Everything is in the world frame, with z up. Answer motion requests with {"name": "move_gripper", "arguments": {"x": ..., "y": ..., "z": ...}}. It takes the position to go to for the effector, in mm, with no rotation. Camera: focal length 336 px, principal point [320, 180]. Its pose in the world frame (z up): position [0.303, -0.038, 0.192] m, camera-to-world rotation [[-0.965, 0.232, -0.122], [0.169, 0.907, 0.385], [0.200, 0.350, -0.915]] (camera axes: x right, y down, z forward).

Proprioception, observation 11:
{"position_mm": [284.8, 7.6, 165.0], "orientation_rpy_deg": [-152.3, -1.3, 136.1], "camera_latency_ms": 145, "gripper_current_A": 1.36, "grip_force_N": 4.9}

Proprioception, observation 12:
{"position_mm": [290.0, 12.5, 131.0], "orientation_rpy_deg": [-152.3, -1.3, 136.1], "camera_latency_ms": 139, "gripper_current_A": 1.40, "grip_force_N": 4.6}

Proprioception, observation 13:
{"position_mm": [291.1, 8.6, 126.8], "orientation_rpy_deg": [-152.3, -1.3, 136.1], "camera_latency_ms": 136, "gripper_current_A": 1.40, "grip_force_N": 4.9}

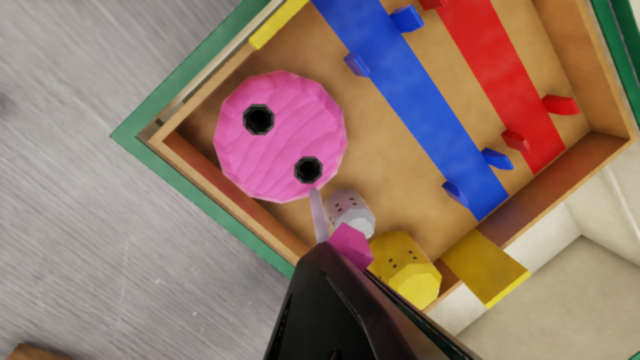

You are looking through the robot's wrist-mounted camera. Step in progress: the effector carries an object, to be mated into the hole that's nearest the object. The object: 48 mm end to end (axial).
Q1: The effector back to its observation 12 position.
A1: {"name": "move_gripper", "arguments": {"x": 290.0, "y": 12.5, "z": 131.0}}
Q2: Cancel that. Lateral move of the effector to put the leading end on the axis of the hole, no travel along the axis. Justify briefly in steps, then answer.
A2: Now at [291.1, 8.6, 126.8]
Move by [0.4, -7.2, 0.0]
x: 291.1 + 0.4 = 291.5
y: 8.6 - 7.2 = 1.4
z: 126.8 + 0.0 = 126.8
=> {"name": "move_gripper", "arguments": {"x": 291.5, "y": 1.4, "z": 126.8}}
